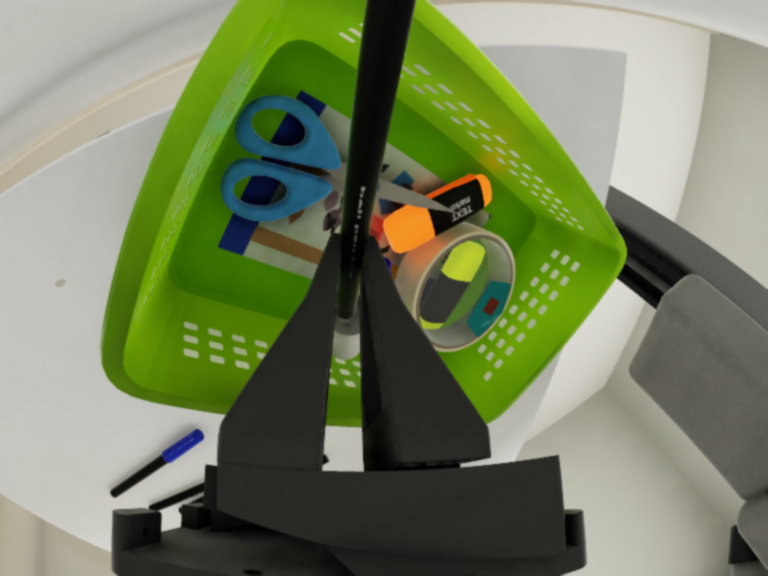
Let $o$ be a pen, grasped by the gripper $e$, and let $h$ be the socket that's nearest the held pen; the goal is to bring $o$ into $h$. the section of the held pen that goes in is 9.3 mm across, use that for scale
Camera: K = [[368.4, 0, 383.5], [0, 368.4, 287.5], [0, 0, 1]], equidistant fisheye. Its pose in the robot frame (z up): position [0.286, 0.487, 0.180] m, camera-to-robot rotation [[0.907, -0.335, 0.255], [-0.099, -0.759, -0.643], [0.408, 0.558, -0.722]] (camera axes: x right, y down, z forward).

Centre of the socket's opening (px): (348, 313)
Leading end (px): (344, 310)
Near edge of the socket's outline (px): (347, 325)
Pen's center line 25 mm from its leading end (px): (348, 281)
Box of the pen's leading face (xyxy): [334, 301, 355, 319]
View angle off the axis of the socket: 21°
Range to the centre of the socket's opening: 16.5 cm
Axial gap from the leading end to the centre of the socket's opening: 1.3 mm
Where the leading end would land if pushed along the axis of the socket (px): (344, 311)
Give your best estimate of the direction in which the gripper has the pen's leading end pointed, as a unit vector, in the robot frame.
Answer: [-0.09, -0.92, -0.39]
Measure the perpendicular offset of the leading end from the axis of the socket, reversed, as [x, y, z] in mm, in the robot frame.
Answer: [1.3, -0.9, 1.5]
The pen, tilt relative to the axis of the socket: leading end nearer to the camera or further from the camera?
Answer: Nearer
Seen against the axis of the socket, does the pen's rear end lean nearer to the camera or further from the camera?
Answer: Further
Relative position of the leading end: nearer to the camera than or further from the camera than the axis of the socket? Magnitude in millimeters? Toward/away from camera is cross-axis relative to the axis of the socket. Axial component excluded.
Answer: 0.8 mm further
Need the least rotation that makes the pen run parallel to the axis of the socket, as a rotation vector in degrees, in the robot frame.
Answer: [5, -1, 2]
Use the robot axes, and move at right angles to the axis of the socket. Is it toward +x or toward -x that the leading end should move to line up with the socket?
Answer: +x
